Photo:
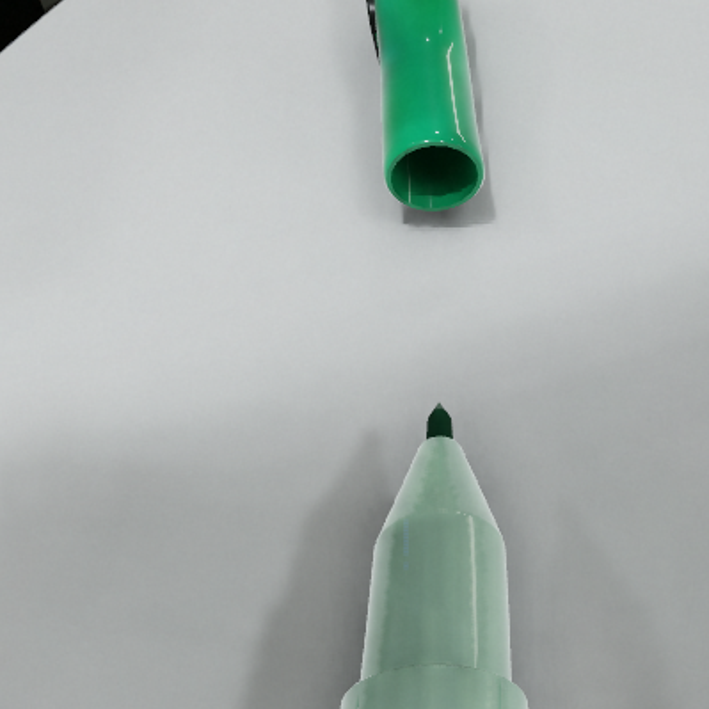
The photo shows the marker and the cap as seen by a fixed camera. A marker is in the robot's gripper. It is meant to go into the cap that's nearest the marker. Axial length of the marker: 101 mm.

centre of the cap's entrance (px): (434, 177)
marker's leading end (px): (438, 401)
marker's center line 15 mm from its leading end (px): (439, 566)
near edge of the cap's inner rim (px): (431, 145)
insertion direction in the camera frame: [0.13, -0.82, 0.56]
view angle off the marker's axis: 43°
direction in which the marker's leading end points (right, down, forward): [0.22, -0.60, 0.77]
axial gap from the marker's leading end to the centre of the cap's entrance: 3.0 cm
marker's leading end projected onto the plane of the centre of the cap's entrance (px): (418, 127)
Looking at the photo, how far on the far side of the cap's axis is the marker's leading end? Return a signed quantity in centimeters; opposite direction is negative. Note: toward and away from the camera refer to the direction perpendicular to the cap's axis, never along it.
-0.7
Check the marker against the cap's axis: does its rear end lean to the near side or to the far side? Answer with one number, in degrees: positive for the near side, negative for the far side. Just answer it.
18
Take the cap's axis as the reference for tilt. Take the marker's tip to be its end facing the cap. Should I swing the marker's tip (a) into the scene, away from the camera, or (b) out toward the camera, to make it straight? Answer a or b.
b
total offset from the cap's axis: 0.7 cm
